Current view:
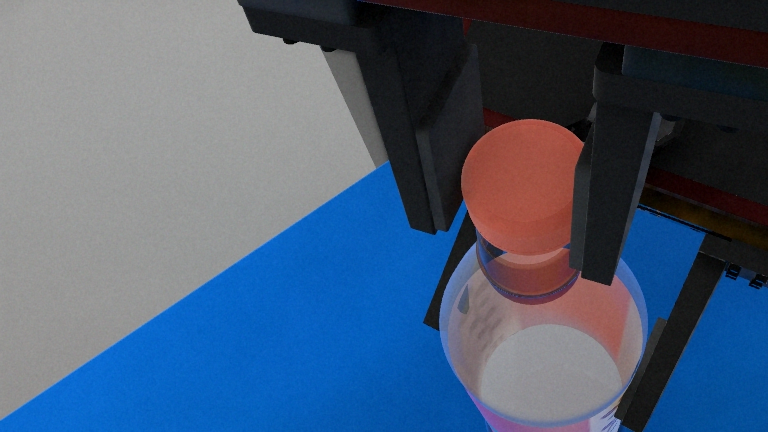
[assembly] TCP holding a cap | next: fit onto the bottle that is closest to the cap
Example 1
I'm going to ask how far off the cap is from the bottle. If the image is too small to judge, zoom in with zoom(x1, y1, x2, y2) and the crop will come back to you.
zoom(420, 90, 630, 300)
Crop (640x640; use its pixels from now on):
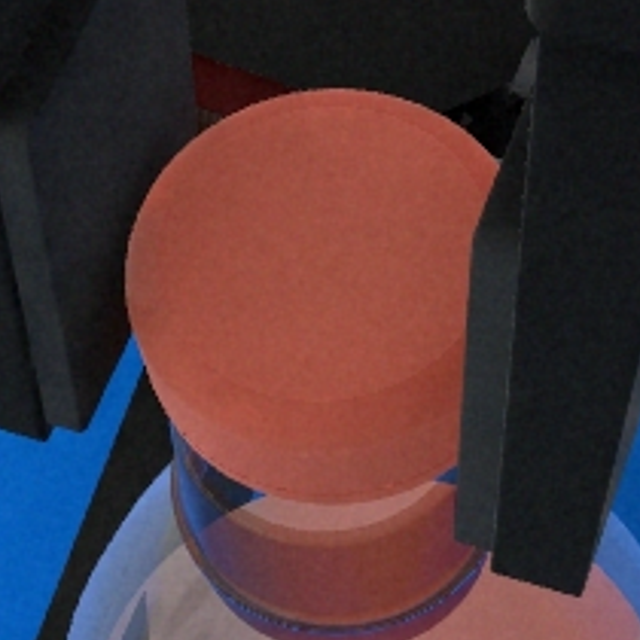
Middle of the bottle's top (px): (325, 404)
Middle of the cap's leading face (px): (335, 335)
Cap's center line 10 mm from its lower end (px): (326, 279)
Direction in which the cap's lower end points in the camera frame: [0.24, 0.41, 0.88]
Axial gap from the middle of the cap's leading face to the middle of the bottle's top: 4.9 mm
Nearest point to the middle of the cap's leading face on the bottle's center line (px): (321, 376)
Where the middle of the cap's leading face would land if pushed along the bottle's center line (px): (339, 364)
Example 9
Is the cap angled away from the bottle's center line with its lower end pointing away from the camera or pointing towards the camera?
Away
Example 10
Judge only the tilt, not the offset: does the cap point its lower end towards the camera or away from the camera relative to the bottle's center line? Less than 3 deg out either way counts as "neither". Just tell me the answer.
Away
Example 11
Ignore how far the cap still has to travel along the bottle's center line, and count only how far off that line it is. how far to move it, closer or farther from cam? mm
closer, 3.4 mm
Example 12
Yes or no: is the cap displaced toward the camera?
No
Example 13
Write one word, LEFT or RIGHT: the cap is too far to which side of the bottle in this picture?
RIGHT
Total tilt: 4 deg
